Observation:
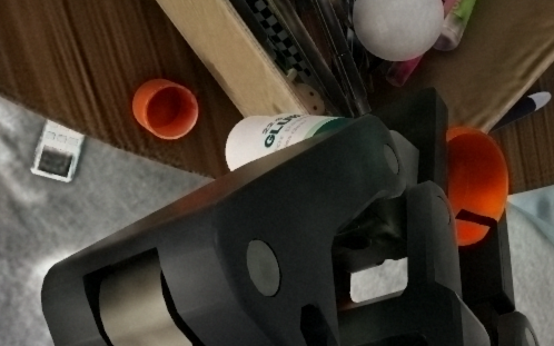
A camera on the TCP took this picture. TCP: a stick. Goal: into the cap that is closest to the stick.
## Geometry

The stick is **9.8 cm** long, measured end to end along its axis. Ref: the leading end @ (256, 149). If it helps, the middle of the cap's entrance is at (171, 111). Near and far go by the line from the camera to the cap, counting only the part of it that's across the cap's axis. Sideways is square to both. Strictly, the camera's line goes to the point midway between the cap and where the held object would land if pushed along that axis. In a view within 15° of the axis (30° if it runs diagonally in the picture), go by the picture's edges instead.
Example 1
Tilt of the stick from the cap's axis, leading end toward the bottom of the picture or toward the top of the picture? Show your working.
Leading end at (256, 149)
50 mm back along its center line: (341, 164)
If it were straight, that would be at (327, 187)
The difference has a component of 26.5 px toward the top of the picture
At about 3.6 px/mm, that's 26.5 / 3.6 = 7.4 mm
Its rear end leans asin(7.4 / 50) = 9° that way, so its leading end points toward the bottom of the picture
So: down

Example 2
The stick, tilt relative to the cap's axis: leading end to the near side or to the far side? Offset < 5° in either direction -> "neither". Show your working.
If it were straight, the stick would be seen about 27° from end-on
It's seen about 29° from end-on
Its rear end leans 29 - 27 = 2° to the far side, so its leading end points to the near side
So: neither

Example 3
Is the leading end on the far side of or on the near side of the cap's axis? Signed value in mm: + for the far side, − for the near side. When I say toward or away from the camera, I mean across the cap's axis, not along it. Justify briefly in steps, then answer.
Leading end at (256, 149), cap at (171, 111)
Gap along the axis ≈ 103.8 mm
Pushed straight in, it lands at (168, 104)
Its miss has a component of 6.6 px to the near side
Scale that way ≈ 2.02 px/mm
Offset = 6.6 / 2.02 = 3.3 mm
So: -3.3

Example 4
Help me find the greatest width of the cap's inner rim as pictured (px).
52

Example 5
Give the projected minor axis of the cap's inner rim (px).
48

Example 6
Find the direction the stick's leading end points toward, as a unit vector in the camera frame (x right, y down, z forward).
[-0.51, 0.00, 0.86]

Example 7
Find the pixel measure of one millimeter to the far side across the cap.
2.0
